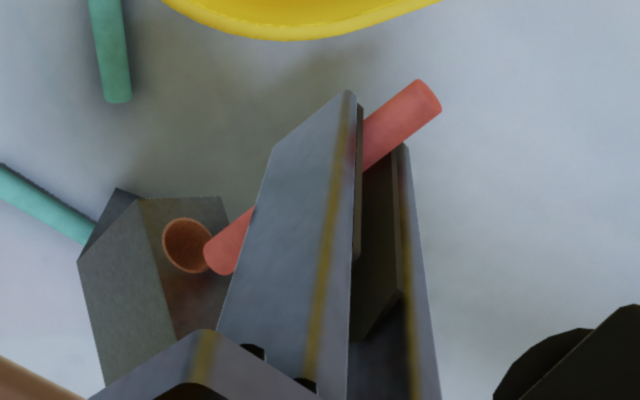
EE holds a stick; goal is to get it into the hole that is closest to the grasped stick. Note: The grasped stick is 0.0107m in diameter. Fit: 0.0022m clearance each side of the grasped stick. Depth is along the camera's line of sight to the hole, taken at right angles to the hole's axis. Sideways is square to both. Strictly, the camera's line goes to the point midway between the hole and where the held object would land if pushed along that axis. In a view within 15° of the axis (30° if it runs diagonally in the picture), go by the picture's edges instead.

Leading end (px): (217, 258)
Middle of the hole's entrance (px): (189, 244)
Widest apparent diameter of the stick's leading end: 39 px
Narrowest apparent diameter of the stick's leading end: 24 px
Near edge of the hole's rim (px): (171, 258)
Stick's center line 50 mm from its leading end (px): (352, 154)
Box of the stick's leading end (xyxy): [202, 241, 232, 276]
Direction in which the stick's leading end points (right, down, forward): [-0.72, 0.54, 0.44]
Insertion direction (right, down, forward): [-0.62, 0.45, 0.64]
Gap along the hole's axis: 6 mm
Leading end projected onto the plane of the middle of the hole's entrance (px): (207, 266)
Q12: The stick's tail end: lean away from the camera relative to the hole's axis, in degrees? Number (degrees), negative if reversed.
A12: 14
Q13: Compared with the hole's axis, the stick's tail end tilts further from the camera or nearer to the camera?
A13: Further
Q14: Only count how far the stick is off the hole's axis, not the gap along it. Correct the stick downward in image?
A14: No
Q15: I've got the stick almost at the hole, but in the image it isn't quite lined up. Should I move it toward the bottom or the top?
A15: top
